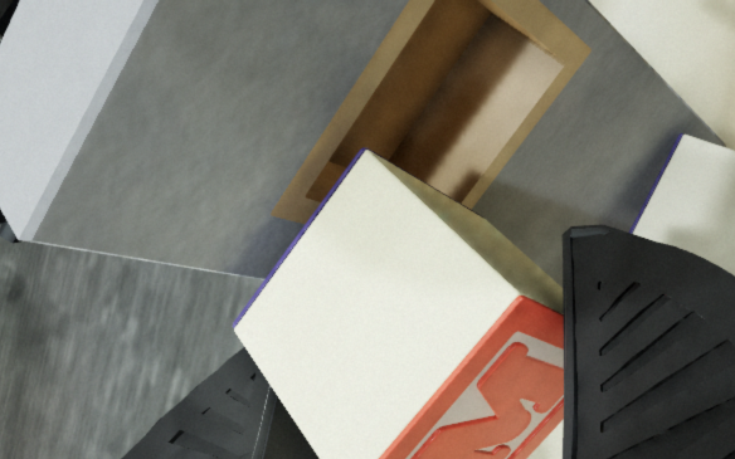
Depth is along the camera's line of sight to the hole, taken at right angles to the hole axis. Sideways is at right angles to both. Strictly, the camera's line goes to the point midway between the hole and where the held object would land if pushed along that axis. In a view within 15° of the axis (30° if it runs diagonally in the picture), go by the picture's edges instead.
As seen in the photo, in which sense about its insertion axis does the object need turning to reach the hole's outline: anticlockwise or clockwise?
anticlockwise

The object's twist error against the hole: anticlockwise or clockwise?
The twist error is clockwise.

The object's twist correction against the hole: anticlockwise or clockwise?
The twist correction is anticlockwise.

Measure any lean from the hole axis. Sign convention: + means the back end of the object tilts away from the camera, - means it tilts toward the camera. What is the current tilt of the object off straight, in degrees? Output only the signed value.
-6

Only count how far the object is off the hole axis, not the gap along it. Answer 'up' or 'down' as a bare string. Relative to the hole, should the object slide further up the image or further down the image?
up

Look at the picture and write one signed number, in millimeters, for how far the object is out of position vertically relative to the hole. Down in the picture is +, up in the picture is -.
+21.8 mm

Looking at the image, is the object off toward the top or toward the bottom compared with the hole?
It's off toward the bottom of the image.
